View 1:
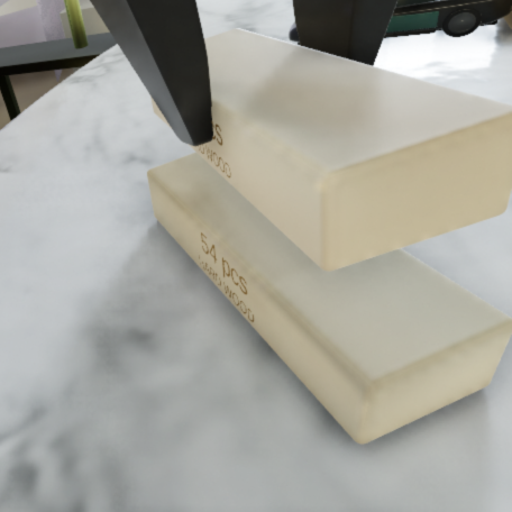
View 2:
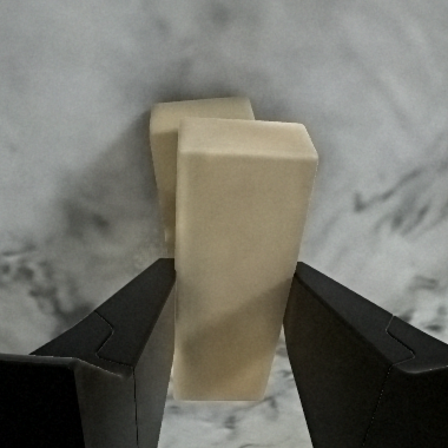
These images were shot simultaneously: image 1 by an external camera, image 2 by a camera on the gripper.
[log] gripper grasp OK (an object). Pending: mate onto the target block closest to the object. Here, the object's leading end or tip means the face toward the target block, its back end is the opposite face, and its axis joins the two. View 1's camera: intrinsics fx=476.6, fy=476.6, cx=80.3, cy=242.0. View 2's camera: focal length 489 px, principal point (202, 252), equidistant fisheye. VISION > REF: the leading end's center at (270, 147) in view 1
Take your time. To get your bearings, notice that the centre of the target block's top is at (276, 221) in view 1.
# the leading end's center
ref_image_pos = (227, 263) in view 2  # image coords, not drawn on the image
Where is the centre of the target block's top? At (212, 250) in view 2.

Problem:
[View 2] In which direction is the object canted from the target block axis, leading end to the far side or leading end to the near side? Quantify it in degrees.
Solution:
far side, 4 degrees

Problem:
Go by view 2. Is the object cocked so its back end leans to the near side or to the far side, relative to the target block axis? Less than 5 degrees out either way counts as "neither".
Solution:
neither

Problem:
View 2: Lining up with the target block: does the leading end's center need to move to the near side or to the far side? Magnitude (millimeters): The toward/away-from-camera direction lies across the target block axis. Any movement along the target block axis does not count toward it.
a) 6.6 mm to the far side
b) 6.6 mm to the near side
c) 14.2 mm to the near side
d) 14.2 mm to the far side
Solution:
a

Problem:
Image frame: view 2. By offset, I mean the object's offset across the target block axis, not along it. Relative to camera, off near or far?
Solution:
Near

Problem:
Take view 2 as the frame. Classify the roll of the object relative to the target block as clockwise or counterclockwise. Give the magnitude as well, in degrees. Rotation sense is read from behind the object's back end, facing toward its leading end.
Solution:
clockwise, 7 degrees

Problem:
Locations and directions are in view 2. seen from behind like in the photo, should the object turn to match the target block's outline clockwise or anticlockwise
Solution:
anticlockwise

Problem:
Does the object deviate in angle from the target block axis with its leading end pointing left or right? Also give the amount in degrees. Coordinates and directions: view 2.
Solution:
right, 1 degree

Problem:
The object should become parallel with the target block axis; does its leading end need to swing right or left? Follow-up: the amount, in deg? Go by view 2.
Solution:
left, 1 degree

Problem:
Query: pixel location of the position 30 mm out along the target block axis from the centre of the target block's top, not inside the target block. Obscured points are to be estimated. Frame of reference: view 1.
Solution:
(277, 72)

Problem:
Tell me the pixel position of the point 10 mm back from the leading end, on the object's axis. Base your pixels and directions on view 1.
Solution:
(267, 98)

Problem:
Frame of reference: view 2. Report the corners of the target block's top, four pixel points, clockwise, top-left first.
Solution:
(147, 131), (258, 122), (257, 331), (181, 337)

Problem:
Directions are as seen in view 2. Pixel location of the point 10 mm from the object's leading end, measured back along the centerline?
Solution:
(230, 292)

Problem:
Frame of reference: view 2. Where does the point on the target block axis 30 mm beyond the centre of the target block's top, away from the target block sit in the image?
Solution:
(219, 340)

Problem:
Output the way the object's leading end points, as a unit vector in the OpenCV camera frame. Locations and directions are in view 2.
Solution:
[-0.02, -0.63, 0.77]

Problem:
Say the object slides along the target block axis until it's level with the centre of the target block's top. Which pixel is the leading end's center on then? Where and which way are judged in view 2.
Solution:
(224, 230)

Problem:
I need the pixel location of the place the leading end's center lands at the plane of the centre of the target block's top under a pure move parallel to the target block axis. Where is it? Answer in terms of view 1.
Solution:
(270, 200)

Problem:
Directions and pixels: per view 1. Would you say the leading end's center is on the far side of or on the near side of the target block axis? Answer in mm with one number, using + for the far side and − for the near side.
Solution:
7.4

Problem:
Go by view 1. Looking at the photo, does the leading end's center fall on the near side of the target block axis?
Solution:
no
